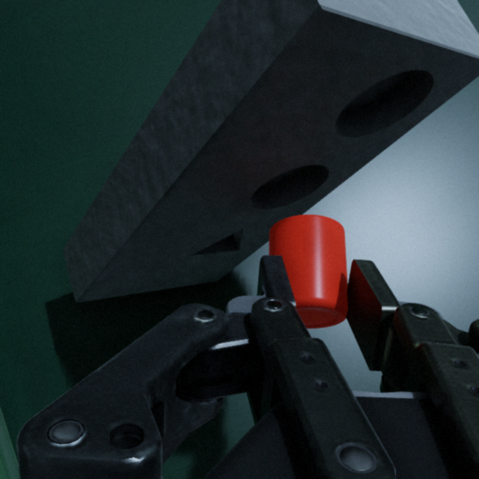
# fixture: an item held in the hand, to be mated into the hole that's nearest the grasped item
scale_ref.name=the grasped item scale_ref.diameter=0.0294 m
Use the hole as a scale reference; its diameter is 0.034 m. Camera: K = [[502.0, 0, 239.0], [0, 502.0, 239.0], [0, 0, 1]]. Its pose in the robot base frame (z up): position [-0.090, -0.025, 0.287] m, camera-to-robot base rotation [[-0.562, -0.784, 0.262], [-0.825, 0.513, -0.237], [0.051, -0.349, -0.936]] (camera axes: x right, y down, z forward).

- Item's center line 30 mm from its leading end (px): x=308, y=304
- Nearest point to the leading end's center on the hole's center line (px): x=307, y=231
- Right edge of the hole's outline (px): x=328, y=171
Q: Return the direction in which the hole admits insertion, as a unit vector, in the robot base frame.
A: [0.97, -0.25, 0.00]
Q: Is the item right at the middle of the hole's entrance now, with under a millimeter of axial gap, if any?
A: No
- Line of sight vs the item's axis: 62°
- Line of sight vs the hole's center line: 68°
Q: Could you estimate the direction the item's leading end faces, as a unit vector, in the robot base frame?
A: [0.80, -0.60, -0.11]
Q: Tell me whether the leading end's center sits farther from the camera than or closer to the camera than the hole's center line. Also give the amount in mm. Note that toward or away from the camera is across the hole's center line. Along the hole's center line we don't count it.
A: Farther, 0.5 mm
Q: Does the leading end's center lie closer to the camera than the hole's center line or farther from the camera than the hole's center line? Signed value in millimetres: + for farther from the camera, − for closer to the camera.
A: 0.5
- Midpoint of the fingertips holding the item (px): x=312, y=282
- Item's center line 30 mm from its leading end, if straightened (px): x=336, y=303
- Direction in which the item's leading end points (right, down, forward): [0.04, -0.89, 0.45]
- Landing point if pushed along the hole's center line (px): x=288, y=189
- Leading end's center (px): x=306, y=232
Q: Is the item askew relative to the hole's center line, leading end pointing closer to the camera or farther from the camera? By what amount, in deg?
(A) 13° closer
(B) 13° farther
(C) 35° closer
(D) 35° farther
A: B
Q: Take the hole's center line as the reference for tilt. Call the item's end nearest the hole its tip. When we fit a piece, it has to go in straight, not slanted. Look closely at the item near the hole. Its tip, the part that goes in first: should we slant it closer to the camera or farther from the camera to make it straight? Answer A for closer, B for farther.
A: A
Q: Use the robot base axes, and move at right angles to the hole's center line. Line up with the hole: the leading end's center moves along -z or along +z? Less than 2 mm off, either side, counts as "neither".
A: neither
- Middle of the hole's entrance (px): x=289, y=188
